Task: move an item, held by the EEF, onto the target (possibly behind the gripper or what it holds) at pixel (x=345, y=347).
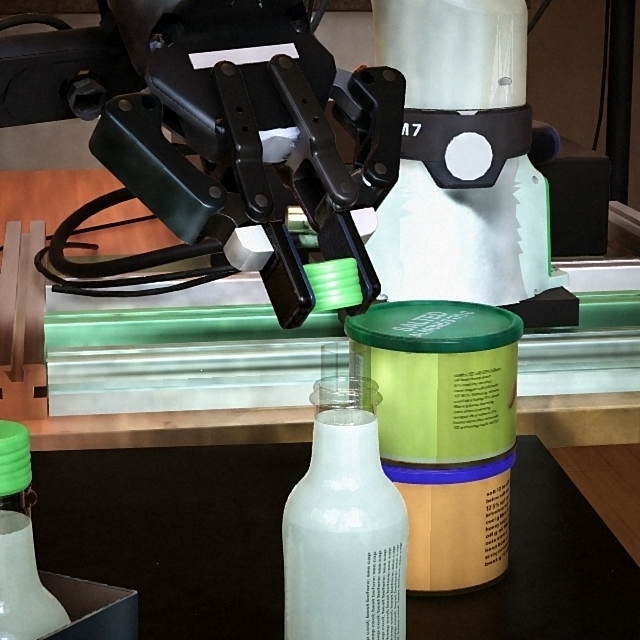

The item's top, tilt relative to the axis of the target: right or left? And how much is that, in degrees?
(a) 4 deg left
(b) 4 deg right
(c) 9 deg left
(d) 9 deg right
c
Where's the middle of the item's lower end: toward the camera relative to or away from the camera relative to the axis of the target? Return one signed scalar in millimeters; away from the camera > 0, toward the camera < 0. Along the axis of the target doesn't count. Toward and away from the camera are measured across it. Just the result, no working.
7.9
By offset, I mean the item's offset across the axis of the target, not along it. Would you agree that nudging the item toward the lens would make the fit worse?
No
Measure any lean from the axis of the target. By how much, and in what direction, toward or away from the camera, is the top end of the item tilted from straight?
11° away from the camera
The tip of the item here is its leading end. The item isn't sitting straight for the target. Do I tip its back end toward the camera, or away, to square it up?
Toward
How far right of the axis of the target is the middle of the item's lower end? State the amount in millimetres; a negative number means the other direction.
-5.9
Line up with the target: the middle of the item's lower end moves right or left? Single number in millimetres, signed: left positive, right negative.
-5.9
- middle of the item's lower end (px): (330,308)
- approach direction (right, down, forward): [0.00, 0.97, 0.23]
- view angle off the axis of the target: 76 deg
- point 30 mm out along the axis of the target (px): (346,270)
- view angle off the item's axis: 88 deg
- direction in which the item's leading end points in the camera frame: [0.16, 0.99, 0.05]
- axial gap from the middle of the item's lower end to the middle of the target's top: 13.6 mm
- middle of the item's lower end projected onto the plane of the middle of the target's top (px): (330,342)
